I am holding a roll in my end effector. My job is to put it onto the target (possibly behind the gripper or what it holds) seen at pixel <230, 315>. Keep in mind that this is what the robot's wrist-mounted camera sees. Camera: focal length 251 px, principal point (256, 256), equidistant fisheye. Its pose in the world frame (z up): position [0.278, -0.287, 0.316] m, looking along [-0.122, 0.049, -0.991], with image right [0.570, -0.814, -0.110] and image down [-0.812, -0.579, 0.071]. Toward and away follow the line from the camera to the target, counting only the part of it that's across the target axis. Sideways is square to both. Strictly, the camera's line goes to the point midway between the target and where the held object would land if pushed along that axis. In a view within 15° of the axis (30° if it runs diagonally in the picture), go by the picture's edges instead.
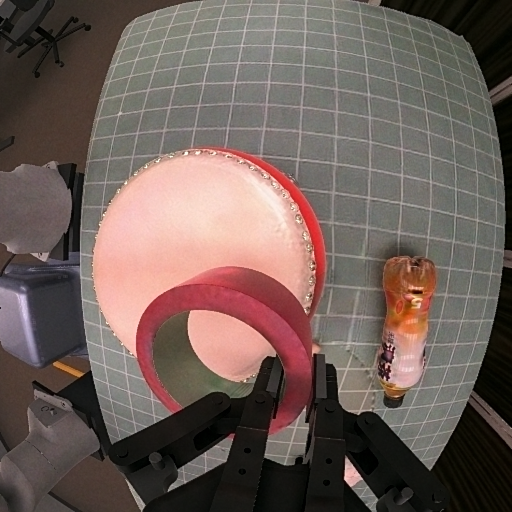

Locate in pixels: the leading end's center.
(236, 338)
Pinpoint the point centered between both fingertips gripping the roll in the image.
(298, 370)
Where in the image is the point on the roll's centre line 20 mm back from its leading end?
(228, 352)
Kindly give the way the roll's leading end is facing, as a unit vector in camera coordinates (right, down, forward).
[0.21, -0.16, 0.97]
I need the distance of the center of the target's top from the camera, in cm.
19.9 cm
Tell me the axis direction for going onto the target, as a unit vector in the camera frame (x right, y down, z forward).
[0.11, -0.07, 0.99]
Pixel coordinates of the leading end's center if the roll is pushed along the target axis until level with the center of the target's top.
(242, 326)
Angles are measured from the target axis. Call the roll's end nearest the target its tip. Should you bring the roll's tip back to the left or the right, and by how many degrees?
The left, 3°
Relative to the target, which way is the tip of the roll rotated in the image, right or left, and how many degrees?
Right, 3 degrees
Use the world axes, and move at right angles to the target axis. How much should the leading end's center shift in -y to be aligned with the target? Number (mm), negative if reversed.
-12.8
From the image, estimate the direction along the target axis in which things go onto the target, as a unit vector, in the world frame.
[0.00, 0.00, -1.00]
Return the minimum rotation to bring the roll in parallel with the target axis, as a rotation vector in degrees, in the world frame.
[2, 7, 0]
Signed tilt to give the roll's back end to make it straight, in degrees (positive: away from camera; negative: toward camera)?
-7°
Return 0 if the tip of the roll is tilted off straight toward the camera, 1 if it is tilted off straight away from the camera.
0
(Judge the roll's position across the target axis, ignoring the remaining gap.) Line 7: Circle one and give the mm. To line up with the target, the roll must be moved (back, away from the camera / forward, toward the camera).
Forward, toward the camera, 2.8 mm
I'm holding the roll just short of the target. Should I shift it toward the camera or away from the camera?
I should shift it toward the camera.
